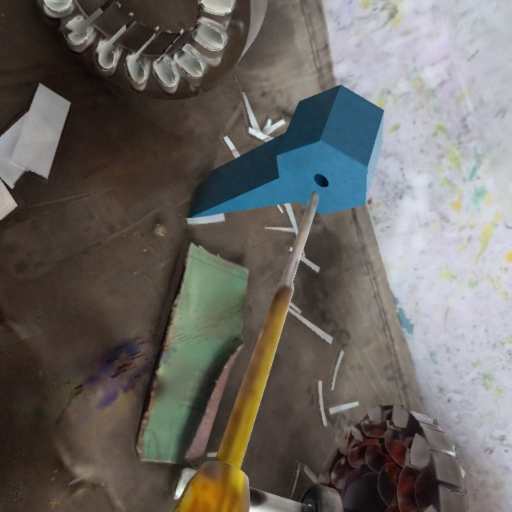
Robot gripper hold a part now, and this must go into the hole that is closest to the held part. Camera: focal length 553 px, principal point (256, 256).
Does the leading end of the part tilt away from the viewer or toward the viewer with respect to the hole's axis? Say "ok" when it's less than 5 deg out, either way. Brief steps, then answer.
If it were straight, the part would be seen about 48° from end-on
It's seen about 39° from end-on
Its tail end leans 48 - 39 = 9° toward the viewer, so its leading end points away from the viewer
=> away
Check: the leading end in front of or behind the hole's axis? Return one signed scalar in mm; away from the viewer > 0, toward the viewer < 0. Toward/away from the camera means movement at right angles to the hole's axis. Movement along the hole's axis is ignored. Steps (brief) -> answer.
Leading end at (316, 193), hole at (321, 180)
Gap along the axis ≈ 14.0 mm
Pushed straight in, it lands at (325, 167)
Its miss has a component of 13.3 px toward the viewer
Scale that way ≈ 1.77 px/mm
Offset = 13.3 / 1.77 = 7.5 mm
=> -7.5
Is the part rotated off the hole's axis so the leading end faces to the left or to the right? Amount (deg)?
1 deg left
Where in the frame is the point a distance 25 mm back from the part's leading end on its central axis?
(301, 236)
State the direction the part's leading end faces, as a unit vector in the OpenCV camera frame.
[0.27, -0.68, 0.68]
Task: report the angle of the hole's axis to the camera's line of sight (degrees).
47
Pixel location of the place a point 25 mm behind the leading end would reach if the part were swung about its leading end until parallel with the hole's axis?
(298, 243)
